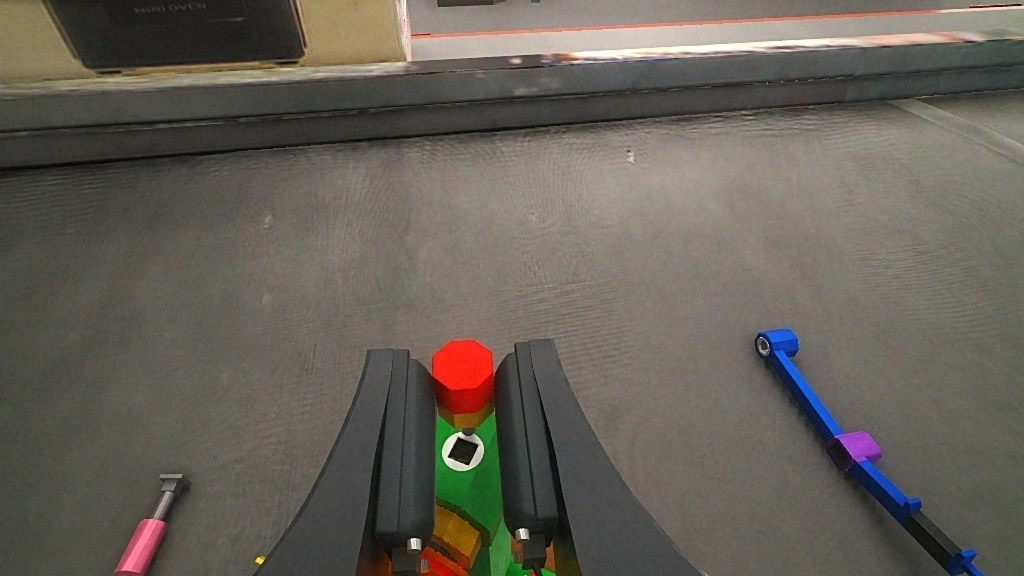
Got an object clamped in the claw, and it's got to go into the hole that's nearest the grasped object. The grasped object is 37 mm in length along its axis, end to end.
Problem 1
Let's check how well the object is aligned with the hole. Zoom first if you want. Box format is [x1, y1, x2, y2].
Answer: [400, 330, 540, 470]
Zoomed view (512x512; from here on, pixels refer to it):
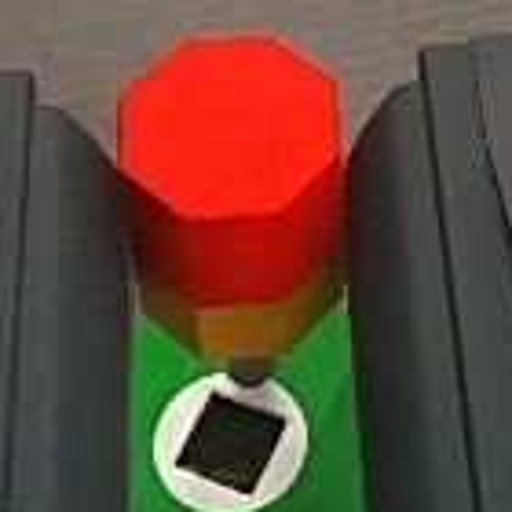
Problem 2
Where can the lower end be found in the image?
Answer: (251, 370)
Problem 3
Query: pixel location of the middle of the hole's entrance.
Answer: (231, 441)
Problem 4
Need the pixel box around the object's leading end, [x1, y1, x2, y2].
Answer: [224, 346, 277, 395]
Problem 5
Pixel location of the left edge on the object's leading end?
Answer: (224, 375)
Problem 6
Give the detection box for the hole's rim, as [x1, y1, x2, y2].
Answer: [178, 394, 283, 490]
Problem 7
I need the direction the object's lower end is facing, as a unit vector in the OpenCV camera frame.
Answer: [-0.02, 0.70, 0.71]
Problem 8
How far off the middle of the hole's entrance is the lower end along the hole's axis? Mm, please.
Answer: 1 mm
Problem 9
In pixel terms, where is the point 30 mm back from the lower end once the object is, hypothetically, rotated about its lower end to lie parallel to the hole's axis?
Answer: (228, 169)
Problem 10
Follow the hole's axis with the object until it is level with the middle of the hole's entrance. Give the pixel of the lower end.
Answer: (251, 377)
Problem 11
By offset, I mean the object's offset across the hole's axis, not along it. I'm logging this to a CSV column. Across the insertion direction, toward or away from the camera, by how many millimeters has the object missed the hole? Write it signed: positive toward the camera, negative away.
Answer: -6
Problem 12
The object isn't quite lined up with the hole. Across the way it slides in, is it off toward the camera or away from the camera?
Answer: away
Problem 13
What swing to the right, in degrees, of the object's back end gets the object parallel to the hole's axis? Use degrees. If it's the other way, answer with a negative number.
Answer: -1
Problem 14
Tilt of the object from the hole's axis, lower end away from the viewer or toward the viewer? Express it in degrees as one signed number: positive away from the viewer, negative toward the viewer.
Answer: 1
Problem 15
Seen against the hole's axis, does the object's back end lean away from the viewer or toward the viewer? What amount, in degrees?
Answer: toward, 1°
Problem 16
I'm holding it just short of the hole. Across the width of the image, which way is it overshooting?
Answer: To the right.
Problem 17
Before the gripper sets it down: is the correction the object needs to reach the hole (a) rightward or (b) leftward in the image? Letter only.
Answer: b
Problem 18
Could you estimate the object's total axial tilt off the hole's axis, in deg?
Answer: 2°
